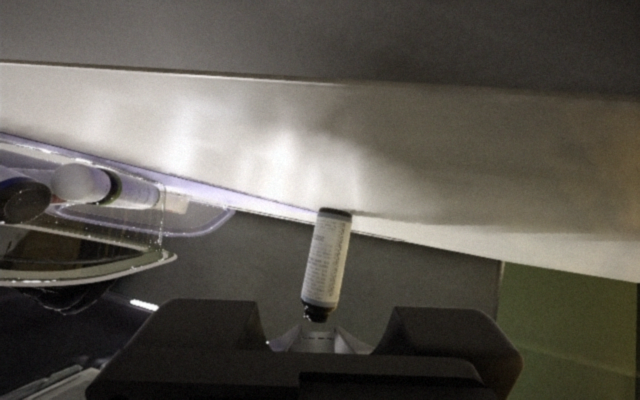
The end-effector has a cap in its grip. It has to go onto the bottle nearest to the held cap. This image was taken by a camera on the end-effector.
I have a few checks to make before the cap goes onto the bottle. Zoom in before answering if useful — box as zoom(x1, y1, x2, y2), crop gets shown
zoom(260, 280, 360, 380)
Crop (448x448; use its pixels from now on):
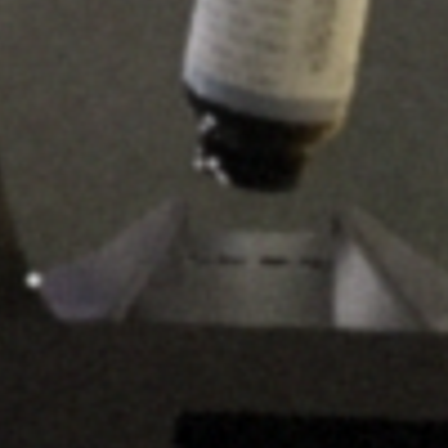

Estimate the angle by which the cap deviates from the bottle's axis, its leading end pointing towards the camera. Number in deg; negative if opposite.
-23

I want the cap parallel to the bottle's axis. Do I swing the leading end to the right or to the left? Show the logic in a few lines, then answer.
Leading end at (261, 234)
10 mm back along its center line: (258, 319)
If it were straight, that would be at (247, 309)
The difference has a component of 12.3 px to the right
At about 7.35 px/mm, that's 12.3 / 7.35 = 1.7 mm
Its rear end leans asin(1.7 / 10) = 10° that way, so its leading end points to the left
Answer: right
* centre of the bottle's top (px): (250, 168)
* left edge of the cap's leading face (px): (185, 230)
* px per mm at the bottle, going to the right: 7.0
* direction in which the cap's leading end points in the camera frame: [0.04, -0.86, 0.51]
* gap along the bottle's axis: 7.6 mm
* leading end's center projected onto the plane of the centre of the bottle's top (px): (271, 178)
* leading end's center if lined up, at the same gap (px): (239, 223)
